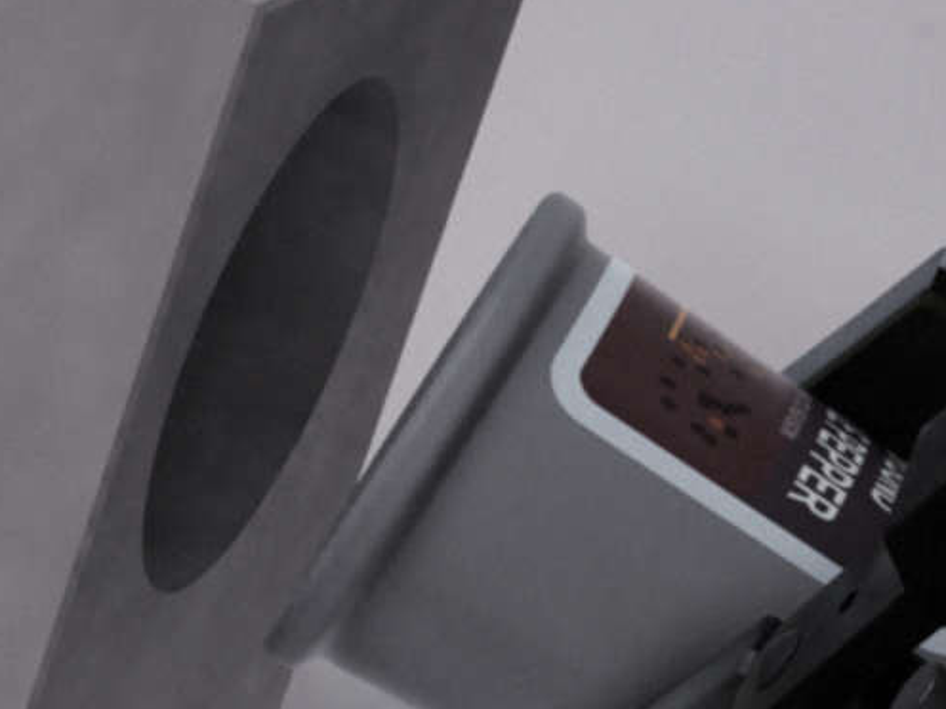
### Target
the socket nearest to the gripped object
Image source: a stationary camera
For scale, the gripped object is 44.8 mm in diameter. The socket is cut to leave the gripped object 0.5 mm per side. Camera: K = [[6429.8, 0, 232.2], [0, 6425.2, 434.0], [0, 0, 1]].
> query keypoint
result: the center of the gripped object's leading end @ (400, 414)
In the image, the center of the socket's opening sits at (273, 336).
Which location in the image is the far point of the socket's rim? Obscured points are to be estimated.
(335, 363)

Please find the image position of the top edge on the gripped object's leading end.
(551, 185)

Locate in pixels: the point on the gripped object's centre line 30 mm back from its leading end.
(707, 615)

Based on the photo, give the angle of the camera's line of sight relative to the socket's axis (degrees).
75°

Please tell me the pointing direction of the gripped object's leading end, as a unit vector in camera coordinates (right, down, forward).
[-0.84, -0.55, 0.00]

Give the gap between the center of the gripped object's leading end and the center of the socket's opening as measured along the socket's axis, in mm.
11.9 mm

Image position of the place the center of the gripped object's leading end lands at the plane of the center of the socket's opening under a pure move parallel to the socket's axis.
(271, 358)

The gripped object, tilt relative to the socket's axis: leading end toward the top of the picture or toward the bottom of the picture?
Up

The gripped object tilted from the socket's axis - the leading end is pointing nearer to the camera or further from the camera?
Nearer

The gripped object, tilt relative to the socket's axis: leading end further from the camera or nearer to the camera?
Nearer

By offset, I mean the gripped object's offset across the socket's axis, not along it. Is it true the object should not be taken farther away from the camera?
Yes

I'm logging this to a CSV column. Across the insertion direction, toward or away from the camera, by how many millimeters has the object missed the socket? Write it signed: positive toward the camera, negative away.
-2.5
